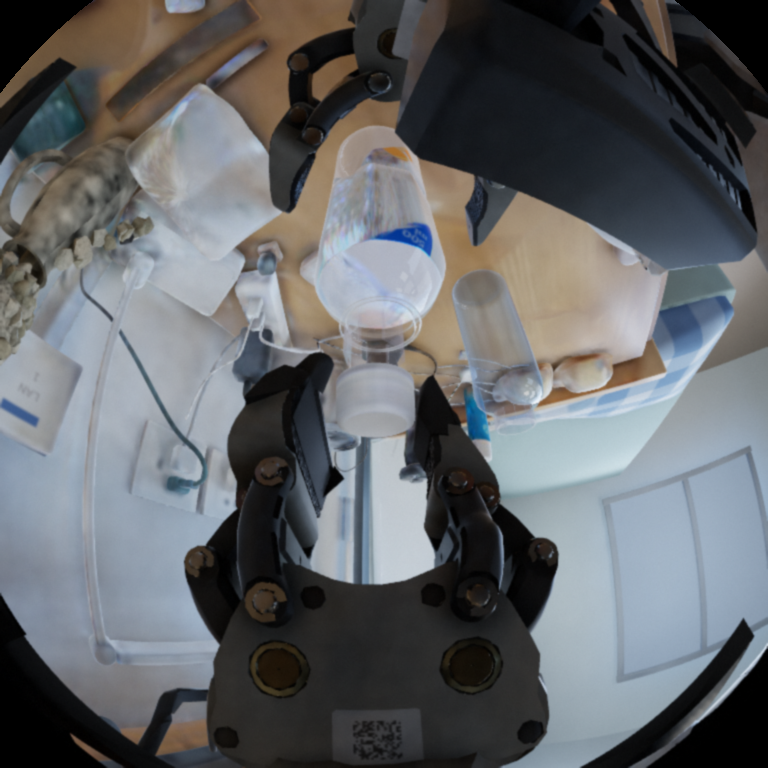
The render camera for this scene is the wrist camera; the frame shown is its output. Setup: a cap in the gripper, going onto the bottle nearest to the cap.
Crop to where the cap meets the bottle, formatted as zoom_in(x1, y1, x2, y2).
zoom_in(280, 280, 430, 430)
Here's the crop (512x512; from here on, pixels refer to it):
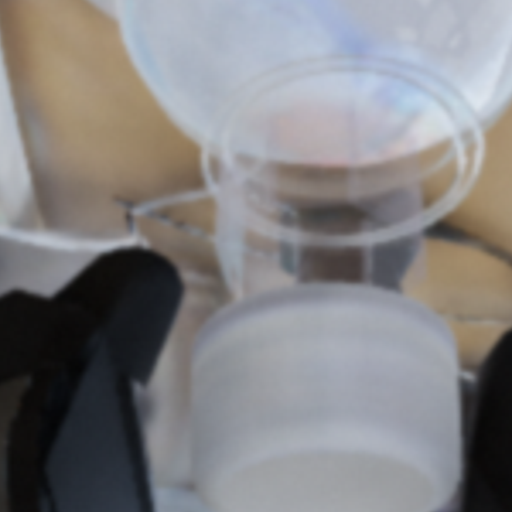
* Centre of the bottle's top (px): (322, 263)
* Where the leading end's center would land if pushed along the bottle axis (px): (323, 298)
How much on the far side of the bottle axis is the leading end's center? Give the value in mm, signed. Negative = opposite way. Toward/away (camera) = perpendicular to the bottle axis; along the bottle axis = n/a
7
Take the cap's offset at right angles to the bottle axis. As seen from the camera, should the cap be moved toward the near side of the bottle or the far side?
near
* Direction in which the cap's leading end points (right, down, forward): [-0.03, -0.87, 0.49]
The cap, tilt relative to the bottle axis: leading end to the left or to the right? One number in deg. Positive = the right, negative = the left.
0
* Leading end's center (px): (324, 352)
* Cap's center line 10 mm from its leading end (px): (325, 432)
